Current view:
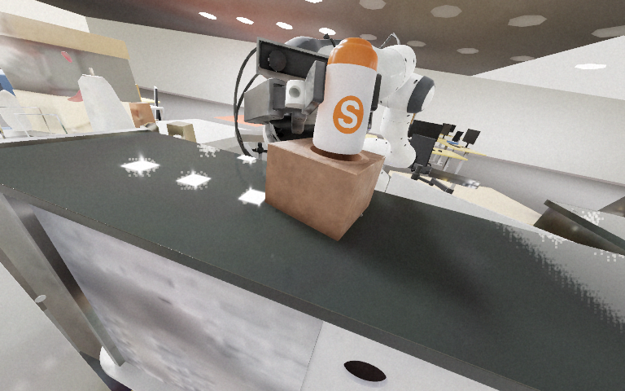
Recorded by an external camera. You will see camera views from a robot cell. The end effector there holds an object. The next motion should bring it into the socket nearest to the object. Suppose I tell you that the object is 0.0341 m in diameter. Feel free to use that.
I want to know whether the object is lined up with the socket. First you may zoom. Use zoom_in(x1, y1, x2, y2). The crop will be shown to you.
zoom_in(270, 10, 470, 210)
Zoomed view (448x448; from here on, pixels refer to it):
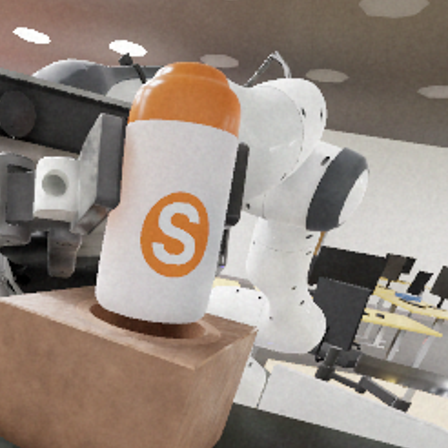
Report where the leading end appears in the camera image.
(148, 312)
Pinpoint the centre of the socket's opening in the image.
(147, 318)
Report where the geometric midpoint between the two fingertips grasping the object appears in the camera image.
(179, 170)
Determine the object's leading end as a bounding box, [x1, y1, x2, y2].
[97, 300, 200, 325]
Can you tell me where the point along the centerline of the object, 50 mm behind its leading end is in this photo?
(184, 118)
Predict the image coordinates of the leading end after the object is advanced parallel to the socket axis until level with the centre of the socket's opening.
(146, 322)
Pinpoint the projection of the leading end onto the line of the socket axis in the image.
(149, 308)
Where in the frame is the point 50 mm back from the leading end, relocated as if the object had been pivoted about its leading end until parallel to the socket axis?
(191, 118)
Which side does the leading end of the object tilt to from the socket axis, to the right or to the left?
Right
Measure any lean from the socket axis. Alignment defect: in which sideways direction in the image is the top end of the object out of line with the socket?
Left
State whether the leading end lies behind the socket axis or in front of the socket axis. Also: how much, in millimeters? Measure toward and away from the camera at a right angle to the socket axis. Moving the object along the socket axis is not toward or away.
Unclear from this view: probably between 11 mm in front and 0 mm. A closer look or another angle would help.
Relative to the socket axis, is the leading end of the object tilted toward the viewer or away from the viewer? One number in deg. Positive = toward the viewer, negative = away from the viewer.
2
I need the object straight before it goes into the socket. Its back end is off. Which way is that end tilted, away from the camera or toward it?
Away from the camera.
